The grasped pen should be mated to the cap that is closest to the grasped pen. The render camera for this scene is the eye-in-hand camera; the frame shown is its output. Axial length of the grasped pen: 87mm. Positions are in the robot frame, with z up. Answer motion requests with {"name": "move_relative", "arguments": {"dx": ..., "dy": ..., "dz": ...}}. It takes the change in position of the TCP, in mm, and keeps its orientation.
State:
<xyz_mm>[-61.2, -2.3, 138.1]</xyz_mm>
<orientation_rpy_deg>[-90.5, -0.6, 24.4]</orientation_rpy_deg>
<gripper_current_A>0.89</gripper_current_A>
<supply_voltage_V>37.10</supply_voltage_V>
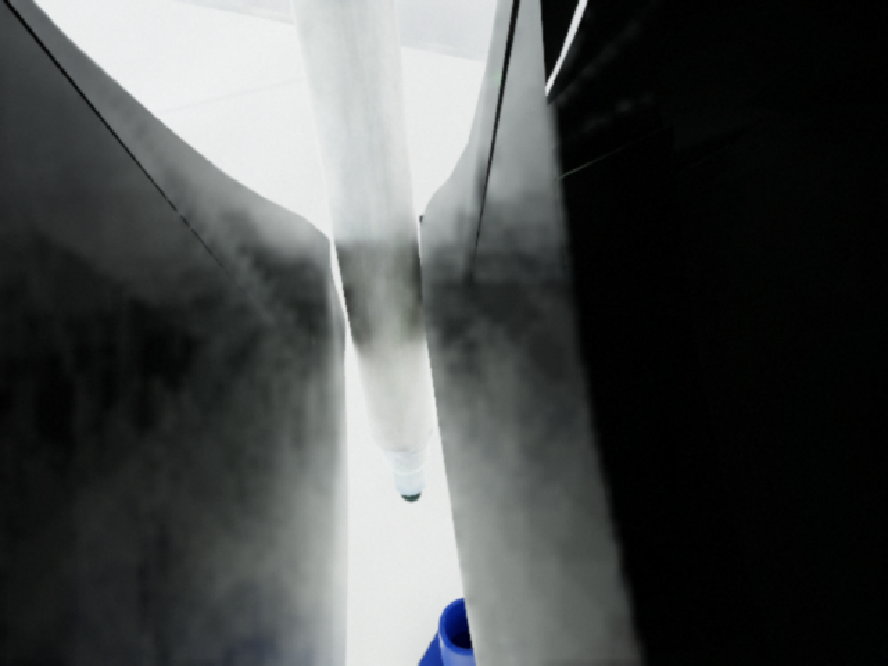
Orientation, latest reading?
[-90.5, -0.6, 24.4]
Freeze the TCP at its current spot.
{"name": "move_relative", "arguments": {"dx": 0.0, "dy": 0.0, "dz": 0.0}}
